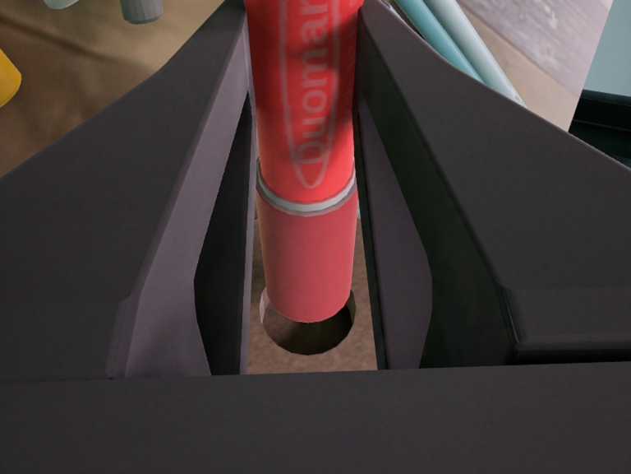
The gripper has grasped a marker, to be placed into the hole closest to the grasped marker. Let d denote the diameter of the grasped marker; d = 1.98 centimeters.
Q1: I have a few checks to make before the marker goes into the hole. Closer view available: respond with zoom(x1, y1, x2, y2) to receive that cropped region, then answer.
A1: zoom(140, 0, 520, 380)
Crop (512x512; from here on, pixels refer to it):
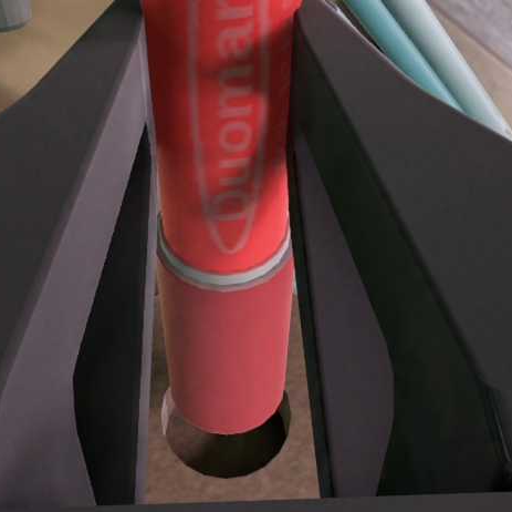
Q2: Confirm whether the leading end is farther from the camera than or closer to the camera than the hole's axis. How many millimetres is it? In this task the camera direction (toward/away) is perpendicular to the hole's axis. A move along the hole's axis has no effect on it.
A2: 0.1 mm farther
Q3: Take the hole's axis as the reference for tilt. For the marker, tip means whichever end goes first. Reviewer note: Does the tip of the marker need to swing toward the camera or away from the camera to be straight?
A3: The tip needs to swing 10° away from the camera.
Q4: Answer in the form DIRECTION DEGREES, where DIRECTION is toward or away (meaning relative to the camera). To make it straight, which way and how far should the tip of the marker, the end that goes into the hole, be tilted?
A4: away 10
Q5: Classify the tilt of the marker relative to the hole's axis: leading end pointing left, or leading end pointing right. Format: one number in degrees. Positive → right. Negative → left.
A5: 1
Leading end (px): (227, 385)
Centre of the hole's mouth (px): (226, 414)
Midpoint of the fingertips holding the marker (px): (217, 40)
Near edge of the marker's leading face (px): (225, 437)
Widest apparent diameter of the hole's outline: 131 px
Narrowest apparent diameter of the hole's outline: 124 px
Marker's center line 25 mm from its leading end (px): (226, 306)
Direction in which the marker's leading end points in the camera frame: [0.00, 0.54, 0.84]
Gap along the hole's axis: 17.2 mm
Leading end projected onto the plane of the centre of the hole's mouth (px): (226, 414)
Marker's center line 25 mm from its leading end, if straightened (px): (228, 332)
